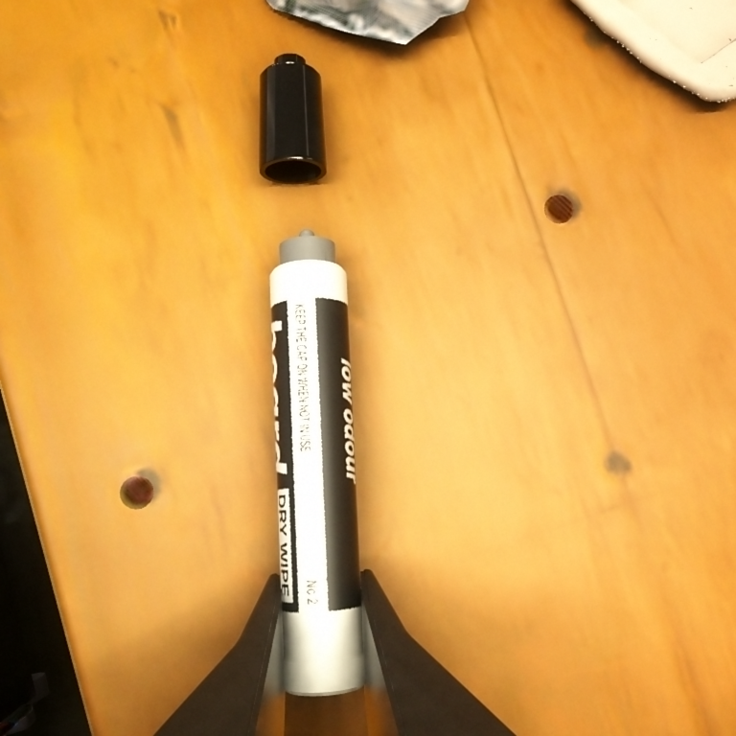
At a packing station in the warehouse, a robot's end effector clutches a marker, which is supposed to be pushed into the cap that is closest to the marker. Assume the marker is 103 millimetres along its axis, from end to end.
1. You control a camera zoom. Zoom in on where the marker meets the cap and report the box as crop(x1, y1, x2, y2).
crop(30, 60, 430, 460)
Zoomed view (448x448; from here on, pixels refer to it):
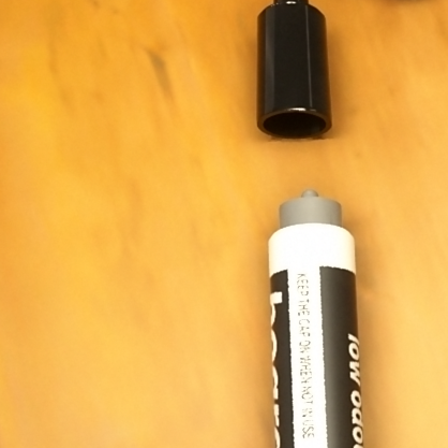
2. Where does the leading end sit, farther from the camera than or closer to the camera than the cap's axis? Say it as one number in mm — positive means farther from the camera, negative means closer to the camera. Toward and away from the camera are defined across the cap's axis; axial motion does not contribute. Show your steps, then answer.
Leading end at (309, 189), cap at (294, 124)
Gap along the axis ≈ 17.3 mm
Pushed straight in, it lands at (307, 111)
Its miss has a component of 13.2 px closer to the camera
Scale that way ≈ 1.78 px/mm
Offset = 13.2 / 1.78 = 7.4 mm
Answer: -7.4
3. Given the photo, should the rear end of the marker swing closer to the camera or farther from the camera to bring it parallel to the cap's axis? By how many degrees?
farther, 4 degrees
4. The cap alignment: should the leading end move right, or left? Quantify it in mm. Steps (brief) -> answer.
Leading end at (309, 189), cap at (294, 124)
Gap along the axis ≈ 17.3 mm
Pushed straight in, it lands at (307, 111)
Its miss has a component of 12.8 px right
Scale that way ≈ 4.57 px/mm
Offset = 12.8 / 4.57 = 2.8 mm
Answer: left, 2.8 mm
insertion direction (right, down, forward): [-0.04, -0.99, 0.12]
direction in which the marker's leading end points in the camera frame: [-0.05, -0.98, 0.20]
